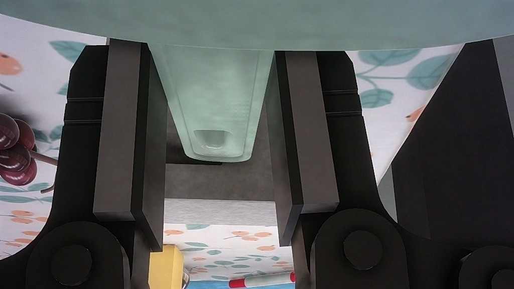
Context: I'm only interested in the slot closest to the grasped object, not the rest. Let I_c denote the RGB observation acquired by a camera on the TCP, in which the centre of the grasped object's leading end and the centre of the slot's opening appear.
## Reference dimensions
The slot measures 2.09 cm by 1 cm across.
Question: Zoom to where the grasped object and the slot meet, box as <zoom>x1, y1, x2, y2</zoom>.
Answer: <zoom>140, 0, 350, 210</zoom>
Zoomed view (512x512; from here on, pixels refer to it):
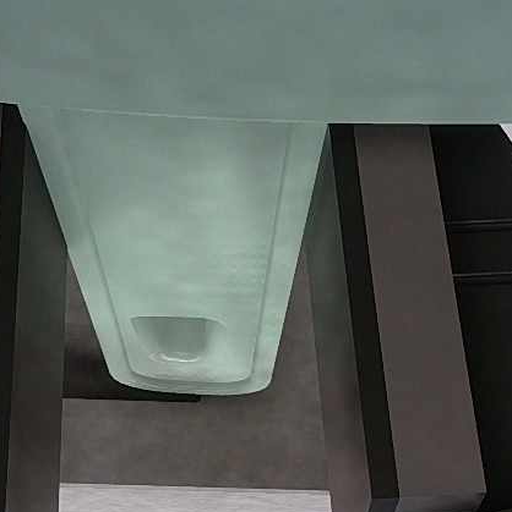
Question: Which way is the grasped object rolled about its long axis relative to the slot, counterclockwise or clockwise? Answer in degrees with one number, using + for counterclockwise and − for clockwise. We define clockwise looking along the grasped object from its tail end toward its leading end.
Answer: -1
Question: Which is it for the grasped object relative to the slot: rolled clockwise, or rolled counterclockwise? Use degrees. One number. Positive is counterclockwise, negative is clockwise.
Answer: -1
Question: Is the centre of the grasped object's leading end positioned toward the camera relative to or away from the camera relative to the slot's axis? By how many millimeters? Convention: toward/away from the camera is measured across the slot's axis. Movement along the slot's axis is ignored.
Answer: toward, 1.2 mm
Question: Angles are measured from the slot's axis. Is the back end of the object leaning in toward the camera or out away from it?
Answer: toward
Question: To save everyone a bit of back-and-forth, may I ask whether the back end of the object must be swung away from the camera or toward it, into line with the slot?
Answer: Away
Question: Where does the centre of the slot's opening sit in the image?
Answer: (116, 361)
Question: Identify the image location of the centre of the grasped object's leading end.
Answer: (192, 363)
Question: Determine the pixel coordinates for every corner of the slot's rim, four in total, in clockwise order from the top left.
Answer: (33, 321), (203, 327), (201, 402), (25, 397)
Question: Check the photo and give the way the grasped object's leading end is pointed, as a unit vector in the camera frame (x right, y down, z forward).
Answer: [-0.08, 0.27, 0.96]
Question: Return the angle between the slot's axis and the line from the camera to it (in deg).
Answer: 23°
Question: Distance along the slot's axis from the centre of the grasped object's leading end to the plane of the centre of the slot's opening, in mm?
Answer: 0.5 mm
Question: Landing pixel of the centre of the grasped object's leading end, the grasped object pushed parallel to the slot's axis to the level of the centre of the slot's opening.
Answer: (192, 365)
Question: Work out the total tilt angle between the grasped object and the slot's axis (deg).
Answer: 8°
